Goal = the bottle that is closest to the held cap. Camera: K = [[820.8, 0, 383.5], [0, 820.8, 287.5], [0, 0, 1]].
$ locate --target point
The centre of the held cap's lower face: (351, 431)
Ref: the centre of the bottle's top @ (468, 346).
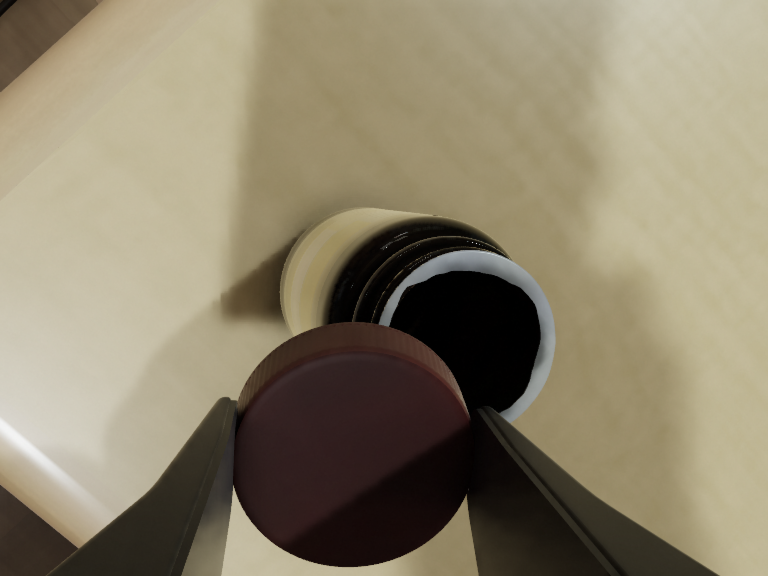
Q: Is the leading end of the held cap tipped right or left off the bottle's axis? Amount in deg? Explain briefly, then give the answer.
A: Leading end at (351, 431)
10 mm back along its center line: (354, 459)
If it were straight, that would be at (364, 448)
The difference has a component of 9.8 px left
At about 5.99 px/mm, that's 9.8 / 5.99 = 1.6 mm
Its rear end leans asin(1.6 / 10) = 9° that way, so its leading end points right
Answer: 9 degrees right
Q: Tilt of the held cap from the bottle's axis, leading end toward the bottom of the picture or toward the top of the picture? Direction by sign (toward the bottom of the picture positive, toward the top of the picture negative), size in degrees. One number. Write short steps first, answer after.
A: Leading end at (351, 431)
10 mm back along its center line: (354, 459)
If it were straight, that would be at (364, 448)
The difference has a component of 10.8 px toward the bottom of the picture
At about 5.93 px/mm, that's 10.8 / 5.93 = 1.8 mm
Its rear end leans asin(1.8 / 10) = 10° that way, so its leading end points toward the top of the picture
Answer: -10
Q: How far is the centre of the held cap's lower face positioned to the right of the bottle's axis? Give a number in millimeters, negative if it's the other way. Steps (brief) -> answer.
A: Leading end at (351, 431), bottle at (468, 346)
Gap along the axis ≈ 6.4 mm
Pushed straight on, it lands at (343, 420)
Its miss has a component of 125.4 px left
Scale that way ≈ 5.19 px/mm
Offset = 125.4 / 5.19 = 24.2 mm
Answer: -24.2
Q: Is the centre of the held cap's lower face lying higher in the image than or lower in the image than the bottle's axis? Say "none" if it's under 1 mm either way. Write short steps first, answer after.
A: Leading end at (351, 431), bottle at (468, 346)
Gap along the axis ≈ 6.4 mm
Pushed straight on, it lands at (343, 420)
Its miss has a component of 66.5 px toward the bottom of the picture
Scale that way ≈ 5.29 px/mm
Offset = 66.5 / 5.29 = 12.6 mm
Answer: lower
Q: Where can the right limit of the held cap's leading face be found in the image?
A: (465, 430)
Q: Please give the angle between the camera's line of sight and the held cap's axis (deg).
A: 28
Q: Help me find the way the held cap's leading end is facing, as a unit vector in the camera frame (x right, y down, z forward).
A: [-0.10, -0.30, 0.95]
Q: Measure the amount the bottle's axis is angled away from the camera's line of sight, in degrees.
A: 24
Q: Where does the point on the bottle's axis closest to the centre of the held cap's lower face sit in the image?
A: (481, 352)
